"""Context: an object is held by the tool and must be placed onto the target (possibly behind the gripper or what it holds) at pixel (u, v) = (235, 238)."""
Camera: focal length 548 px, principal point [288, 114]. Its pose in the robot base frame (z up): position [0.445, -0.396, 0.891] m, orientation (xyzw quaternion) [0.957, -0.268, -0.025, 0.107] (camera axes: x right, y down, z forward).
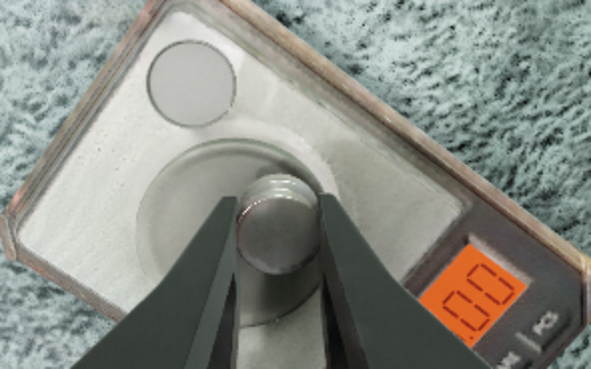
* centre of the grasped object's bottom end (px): [278, 211]
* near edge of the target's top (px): [245, 142]
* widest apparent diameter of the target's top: 201 px
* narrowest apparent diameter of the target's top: 185 px
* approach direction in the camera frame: [-0.01, -0.22, 0.98]
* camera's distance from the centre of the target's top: 12.9 cm
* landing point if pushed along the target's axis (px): [278, 195]
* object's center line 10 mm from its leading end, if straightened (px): [278, 231]
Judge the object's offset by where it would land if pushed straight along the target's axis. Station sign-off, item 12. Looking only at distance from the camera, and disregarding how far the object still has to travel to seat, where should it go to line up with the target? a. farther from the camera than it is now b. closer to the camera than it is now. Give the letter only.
a
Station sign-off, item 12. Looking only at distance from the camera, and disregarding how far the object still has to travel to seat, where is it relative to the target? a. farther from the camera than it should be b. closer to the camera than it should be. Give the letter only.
b
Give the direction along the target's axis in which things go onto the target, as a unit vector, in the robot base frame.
[0.00, 0.00, -1.00]
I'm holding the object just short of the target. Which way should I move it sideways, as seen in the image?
Left.
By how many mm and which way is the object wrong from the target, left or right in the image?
9 mm right
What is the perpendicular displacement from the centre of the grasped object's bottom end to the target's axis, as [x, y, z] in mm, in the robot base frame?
[-13.9, -3.6, 0.0]
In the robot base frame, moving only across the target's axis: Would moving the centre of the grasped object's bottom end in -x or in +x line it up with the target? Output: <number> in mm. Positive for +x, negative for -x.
-14
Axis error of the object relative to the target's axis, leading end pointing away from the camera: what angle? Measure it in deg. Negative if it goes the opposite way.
-3
